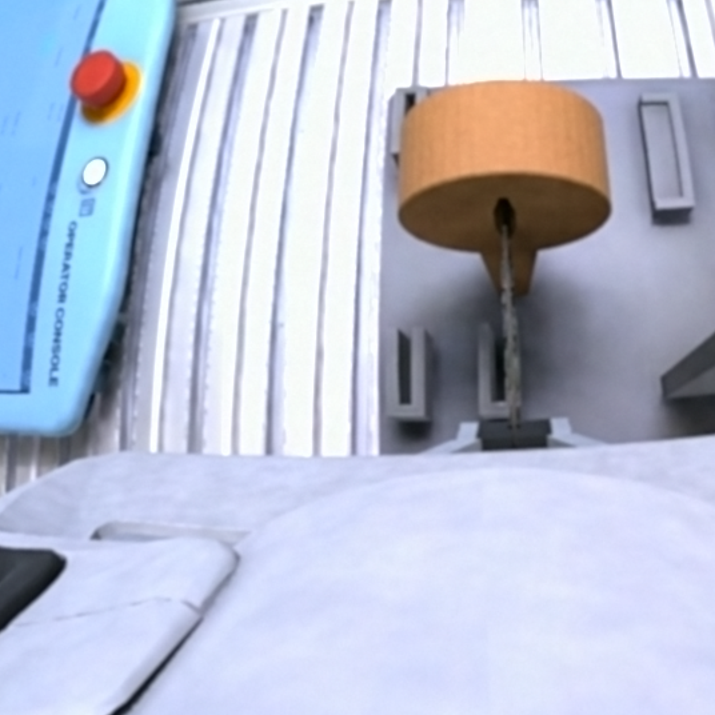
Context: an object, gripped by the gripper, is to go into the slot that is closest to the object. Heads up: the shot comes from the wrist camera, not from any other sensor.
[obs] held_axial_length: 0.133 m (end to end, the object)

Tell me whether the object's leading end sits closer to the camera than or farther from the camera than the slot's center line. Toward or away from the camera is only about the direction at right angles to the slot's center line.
Farther
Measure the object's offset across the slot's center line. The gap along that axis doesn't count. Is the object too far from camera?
Yes
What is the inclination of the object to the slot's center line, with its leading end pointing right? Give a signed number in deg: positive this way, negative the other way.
-1
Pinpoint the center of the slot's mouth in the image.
(505, 219)
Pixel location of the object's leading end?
(506, 242)
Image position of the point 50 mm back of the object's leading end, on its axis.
(515, 400)
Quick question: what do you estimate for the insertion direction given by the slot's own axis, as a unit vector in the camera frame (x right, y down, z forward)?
[-0.03, -0.96, 0.29]
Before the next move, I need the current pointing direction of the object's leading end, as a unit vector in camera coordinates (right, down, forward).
[-0.05, -0.96, 0.29]
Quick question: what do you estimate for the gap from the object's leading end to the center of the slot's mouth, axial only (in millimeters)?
1.7 mm
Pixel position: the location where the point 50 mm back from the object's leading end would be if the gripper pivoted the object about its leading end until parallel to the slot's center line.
(511, 400)
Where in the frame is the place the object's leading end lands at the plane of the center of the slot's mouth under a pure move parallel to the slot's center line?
(506, 237)
